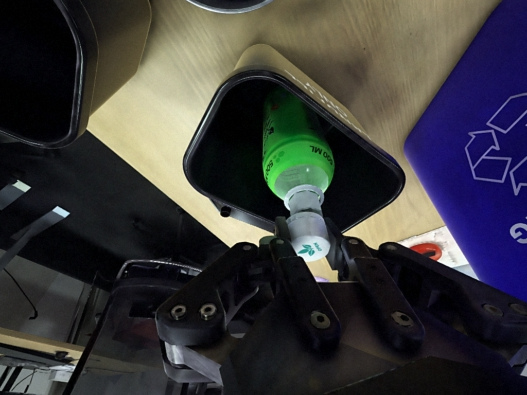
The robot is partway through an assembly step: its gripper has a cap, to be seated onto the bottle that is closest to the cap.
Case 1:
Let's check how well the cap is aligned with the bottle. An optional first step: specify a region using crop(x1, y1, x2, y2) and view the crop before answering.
crop(260, 160, 360, 260)
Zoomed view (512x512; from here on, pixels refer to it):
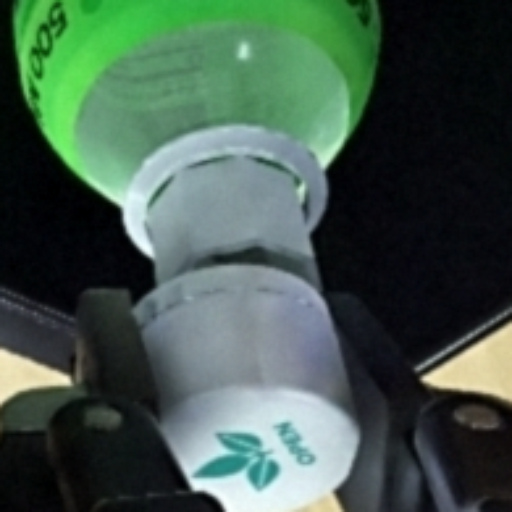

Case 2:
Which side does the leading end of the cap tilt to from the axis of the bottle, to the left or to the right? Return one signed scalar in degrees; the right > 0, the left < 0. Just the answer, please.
-1.1

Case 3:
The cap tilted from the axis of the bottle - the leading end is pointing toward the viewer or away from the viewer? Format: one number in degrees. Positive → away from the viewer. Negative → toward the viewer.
2.0
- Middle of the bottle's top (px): (241, 295)
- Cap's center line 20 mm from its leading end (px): (245, 454)
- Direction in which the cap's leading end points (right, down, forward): [-0.01, -0.67, 0.75]

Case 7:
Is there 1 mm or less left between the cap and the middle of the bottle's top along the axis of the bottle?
No
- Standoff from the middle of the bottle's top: 7.7 mm
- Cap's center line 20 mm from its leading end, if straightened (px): (243, 458)
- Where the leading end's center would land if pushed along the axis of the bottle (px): (216, 294)
